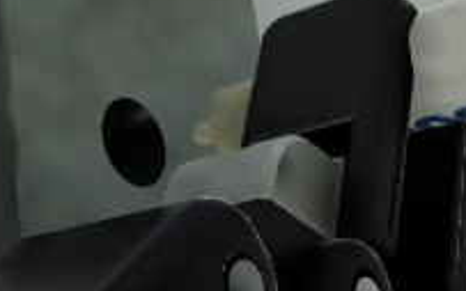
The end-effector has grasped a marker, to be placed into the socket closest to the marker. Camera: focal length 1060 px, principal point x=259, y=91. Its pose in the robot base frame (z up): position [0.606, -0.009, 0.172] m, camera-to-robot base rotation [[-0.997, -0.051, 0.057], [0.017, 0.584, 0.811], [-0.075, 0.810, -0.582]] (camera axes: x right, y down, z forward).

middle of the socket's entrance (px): x=134, y=142
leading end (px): x=194, y=136
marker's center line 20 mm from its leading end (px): x=298, y=106
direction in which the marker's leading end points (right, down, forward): [-0.77, 0.24, 0.59]
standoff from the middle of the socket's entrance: 18.7 mm
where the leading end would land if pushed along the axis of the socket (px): x=106, y=168
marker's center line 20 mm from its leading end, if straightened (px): x=301, y=97
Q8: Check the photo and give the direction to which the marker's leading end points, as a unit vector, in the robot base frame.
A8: [0.79, 0.61, -0.09]
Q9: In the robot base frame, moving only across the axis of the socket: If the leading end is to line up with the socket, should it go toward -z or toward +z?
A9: -z
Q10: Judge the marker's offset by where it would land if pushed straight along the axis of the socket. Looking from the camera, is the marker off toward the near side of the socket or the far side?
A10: Near side
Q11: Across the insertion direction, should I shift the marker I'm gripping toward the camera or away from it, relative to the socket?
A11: I should shift it away from the camera.
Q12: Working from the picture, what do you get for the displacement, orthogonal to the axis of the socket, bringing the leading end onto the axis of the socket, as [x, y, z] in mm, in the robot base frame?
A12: [-3.0, 4.1, -8.1]
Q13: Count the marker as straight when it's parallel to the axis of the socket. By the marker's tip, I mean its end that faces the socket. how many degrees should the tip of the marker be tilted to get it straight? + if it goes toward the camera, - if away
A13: +5°
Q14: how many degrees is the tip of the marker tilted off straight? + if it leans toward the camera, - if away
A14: -5°
